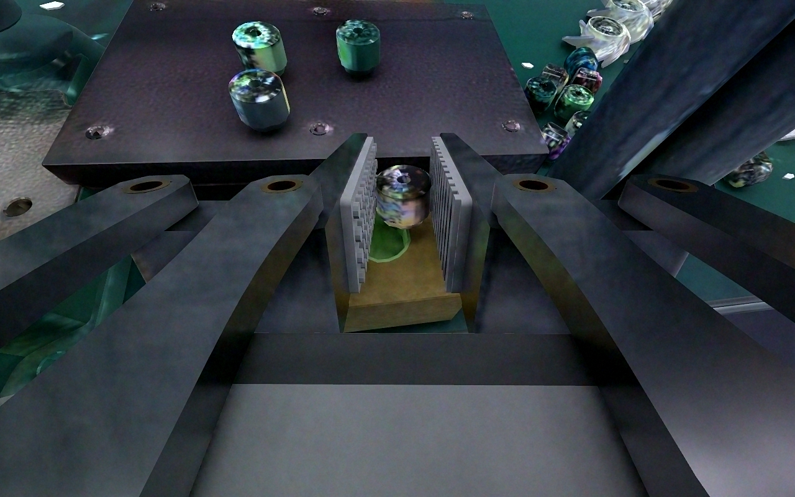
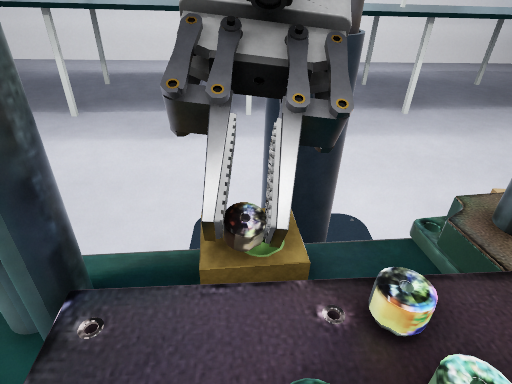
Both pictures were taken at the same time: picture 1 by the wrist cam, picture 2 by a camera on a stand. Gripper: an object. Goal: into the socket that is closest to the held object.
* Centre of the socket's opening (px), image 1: (379, 233)
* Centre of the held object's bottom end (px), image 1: (403, 218)
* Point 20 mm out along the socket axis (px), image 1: (381, 201)
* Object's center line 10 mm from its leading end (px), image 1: (403, 195)
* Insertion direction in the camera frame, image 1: [-0.07, 0.47, 0.88]
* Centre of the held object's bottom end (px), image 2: (242, 239)
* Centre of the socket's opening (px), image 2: (260, 239)
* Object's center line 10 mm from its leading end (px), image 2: (244, 226)
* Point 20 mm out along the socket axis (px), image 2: (262, 205)
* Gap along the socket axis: 4 mm
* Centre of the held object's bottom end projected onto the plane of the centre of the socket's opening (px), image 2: (242, 245)
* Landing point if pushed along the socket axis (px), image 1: (402, 224)
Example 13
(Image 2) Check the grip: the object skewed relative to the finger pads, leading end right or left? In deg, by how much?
0°
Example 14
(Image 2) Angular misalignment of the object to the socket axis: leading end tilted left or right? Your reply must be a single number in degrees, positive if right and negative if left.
-4
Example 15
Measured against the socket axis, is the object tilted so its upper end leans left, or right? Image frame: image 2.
Right
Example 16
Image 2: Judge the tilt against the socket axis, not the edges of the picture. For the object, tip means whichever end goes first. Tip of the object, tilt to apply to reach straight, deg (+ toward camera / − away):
16°
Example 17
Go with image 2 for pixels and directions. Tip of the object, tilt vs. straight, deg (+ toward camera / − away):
-16°
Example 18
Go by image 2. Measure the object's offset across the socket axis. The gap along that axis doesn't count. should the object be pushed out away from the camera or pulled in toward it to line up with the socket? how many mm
pushed out away from the camera, 5 mm
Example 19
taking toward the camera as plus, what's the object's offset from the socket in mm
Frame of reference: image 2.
+5 mm
